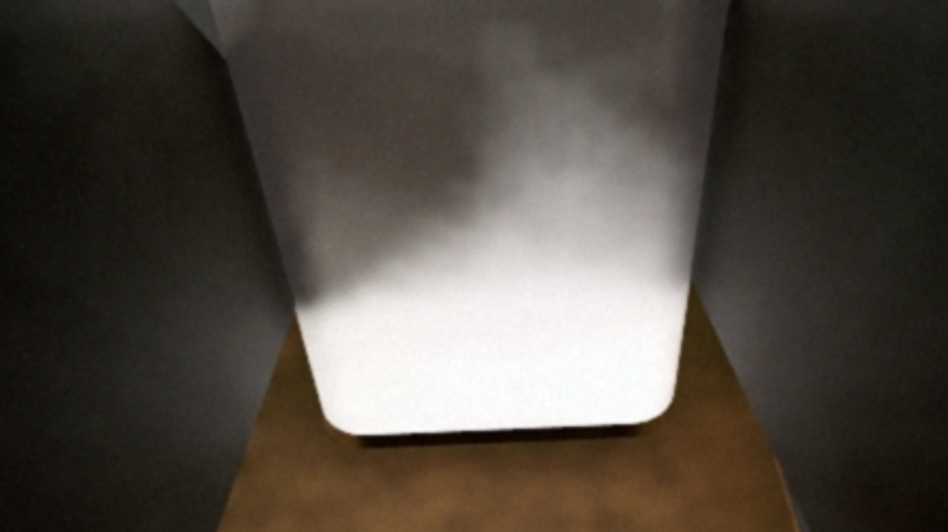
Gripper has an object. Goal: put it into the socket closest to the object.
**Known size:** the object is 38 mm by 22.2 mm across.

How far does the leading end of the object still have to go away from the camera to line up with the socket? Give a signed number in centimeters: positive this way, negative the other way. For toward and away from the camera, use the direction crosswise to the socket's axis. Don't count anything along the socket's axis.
0.27

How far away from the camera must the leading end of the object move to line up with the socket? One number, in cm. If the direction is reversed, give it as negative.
0.27

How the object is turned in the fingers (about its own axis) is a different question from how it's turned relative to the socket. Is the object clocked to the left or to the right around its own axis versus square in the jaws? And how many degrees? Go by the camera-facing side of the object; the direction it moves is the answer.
left, 1°

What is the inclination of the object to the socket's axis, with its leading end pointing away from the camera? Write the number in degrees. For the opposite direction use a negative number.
0
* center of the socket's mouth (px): (494, 364)
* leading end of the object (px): (494, 354)
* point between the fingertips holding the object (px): (472, 175)
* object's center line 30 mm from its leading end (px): (479, 117)
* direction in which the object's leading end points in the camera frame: [0.08, 0.67, 0.74]
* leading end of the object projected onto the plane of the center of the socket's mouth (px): (495, 381)
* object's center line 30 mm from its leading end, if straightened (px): (484, 118)
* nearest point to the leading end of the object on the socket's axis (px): (493, 337)
